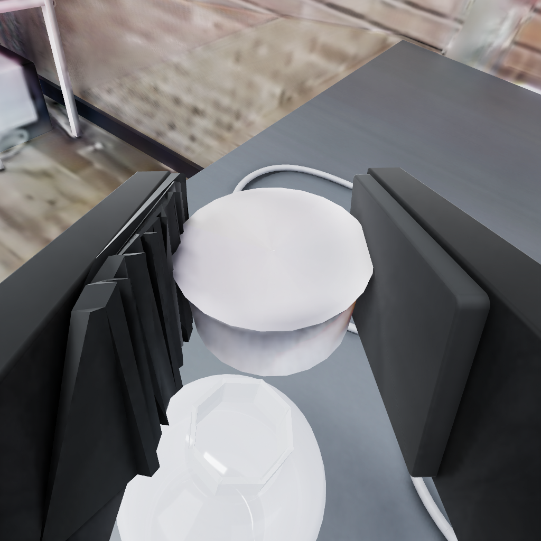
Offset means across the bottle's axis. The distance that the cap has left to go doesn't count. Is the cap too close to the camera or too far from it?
Too far
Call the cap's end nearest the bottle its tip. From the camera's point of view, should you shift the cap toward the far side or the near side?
The near side
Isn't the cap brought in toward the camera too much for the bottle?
No
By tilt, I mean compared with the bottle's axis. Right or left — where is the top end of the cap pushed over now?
It is pushed over to the left.
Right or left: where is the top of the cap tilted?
left
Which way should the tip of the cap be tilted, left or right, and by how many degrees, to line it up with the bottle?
Left, 10 degrees
